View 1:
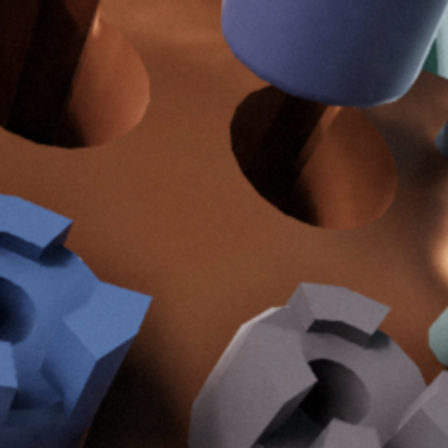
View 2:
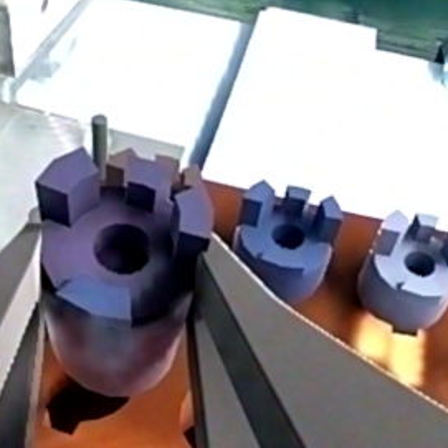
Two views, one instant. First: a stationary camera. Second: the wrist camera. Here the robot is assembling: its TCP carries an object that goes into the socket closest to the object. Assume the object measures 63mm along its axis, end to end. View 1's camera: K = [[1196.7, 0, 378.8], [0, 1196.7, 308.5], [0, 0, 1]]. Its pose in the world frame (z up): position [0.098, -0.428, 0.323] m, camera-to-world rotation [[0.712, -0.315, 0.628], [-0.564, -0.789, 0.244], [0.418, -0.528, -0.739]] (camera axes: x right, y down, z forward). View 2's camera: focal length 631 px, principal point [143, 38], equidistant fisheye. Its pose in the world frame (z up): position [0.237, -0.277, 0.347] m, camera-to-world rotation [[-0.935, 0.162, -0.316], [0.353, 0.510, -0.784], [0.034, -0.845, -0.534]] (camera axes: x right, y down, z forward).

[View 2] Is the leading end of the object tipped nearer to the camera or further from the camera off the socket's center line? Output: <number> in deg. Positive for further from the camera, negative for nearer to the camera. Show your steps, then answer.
If it were straight, the object would be seen about 30° from end-on
It's seen about 19° from end-on
Its tail end leans 30 - 19 = 11° nearer to the camera, so its leading end points further from the camera
Final answer: 11

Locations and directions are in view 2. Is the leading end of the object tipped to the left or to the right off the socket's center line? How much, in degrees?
0 degrees

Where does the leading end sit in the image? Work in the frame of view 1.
[316, 50]

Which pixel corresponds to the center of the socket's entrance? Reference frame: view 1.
[316, 144]

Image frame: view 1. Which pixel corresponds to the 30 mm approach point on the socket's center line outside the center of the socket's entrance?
[396, 11]

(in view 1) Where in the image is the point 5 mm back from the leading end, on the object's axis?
[327, 20]

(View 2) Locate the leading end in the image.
[114, 342]

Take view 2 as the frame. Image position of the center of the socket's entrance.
[81, 378]

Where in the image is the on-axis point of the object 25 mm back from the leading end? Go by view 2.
[115, 304]

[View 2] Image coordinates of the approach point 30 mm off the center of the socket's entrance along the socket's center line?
[76, 321]

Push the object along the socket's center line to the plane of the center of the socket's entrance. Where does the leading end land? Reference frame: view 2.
[114, 379]

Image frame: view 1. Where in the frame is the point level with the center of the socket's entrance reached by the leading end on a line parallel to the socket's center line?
[265, 142]

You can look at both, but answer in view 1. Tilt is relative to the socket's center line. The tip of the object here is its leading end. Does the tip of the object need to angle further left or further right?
Further left

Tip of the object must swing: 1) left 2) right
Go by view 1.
1

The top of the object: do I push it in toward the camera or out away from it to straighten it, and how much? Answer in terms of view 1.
In toward the camera, 9 degrees

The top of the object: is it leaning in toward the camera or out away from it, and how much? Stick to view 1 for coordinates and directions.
Out away from the camera, 9 degrees
